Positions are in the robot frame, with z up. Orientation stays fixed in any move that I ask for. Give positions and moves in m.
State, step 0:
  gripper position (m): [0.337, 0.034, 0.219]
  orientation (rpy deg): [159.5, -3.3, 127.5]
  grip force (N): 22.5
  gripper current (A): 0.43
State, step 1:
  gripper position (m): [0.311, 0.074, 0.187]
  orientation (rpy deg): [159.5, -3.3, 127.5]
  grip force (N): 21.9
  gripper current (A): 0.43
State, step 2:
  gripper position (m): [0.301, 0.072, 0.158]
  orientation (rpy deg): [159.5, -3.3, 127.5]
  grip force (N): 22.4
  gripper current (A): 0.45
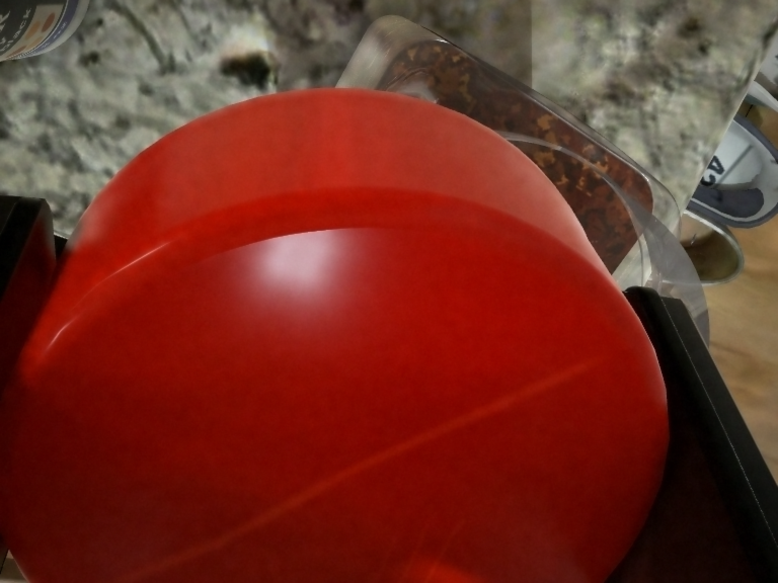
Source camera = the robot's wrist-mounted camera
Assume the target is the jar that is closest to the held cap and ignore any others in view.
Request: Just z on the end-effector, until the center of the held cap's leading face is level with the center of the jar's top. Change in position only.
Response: [0.000, 0.000, -0.015]
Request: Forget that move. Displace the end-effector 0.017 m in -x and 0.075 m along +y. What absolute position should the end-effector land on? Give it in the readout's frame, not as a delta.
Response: [0.284, 0.147, 0.158]
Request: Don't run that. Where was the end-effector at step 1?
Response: [0.311, 0.074, 0.187]
